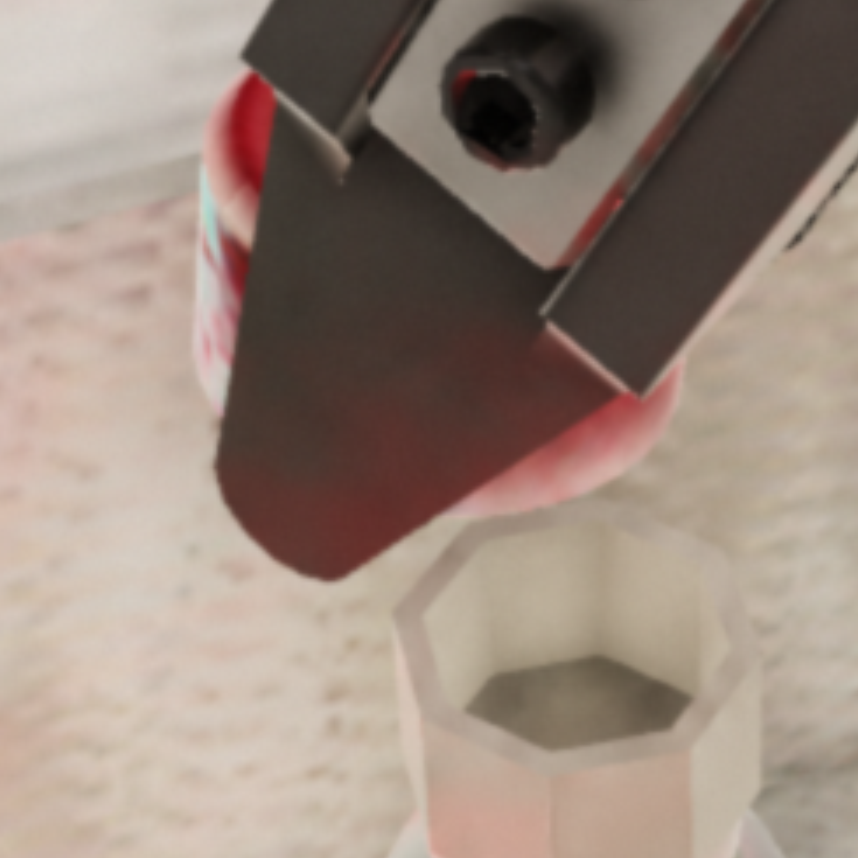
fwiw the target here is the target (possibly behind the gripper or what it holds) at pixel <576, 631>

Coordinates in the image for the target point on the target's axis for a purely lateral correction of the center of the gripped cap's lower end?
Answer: (570, 422)

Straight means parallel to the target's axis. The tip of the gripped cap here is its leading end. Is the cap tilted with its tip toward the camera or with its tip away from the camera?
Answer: It's tilted 5° with its tip toward the camera.

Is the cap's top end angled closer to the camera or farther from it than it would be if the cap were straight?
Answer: It's angled farther from the camera.

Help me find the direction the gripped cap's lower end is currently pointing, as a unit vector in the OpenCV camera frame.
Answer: [-0.06, 0.83, 0.55]

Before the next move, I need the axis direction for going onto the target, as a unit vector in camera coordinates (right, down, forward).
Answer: [0.07, 0.79, 0.62]

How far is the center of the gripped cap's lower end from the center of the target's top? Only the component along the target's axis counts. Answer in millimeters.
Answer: 14.1 mm

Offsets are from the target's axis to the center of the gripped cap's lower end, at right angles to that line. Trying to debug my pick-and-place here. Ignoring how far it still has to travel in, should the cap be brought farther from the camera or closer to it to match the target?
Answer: Closer

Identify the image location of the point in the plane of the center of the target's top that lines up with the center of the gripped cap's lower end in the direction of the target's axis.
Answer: (449, 569)

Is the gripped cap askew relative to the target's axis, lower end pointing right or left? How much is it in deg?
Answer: Left, 7°

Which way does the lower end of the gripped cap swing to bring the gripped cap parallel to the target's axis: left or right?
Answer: Right

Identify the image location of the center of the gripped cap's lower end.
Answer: (436, 361)
